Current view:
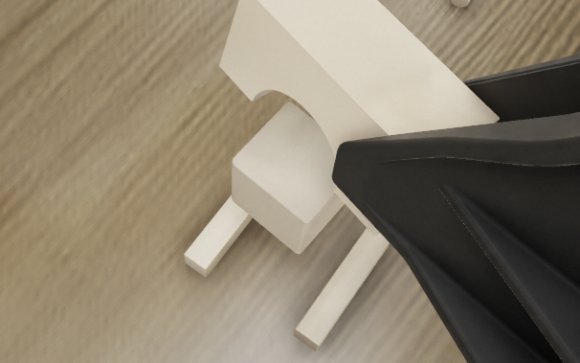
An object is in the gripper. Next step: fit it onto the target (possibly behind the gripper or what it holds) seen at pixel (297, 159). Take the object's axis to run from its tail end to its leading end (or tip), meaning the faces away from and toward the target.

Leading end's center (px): [331, 125]
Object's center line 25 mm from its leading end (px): [365, 62]
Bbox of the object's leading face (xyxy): [218, 30, 445, 237]
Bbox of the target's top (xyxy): [228, 99, 366, 224]
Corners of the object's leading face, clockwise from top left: [218, 66], [295, 30], [445, 184], [374, 237]
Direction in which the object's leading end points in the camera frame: [-0.26, 0.54, 0.80]
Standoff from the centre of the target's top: 26.8 mm
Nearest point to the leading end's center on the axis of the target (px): [306, 116]
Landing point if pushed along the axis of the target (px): [320, 167]

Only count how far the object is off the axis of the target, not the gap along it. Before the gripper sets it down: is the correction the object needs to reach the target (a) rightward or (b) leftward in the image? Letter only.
b

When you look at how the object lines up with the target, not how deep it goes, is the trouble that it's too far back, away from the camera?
No

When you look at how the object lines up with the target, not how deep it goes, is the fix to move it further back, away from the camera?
Yes

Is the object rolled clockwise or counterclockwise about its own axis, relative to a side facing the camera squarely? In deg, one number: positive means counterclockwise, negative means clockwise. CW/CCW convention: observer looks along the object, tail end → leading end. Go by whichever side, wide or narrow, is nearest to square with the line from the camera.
-24

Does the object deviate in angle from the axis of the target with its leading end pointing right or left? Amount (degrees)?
Left, 9°

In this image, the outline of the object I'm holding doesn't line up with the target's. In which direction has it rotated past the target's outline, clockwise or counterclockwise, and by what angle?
Clockwise, 10°.

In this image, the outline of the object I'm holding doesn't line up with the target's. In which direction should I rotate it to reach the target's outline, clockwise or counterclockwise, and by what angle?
Counterclockwise, 10°.

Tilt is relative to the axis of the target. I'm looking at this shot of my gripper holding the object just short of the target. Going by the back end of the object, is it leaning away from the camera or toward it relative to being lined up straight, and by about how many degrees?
Away from the camera, 12°
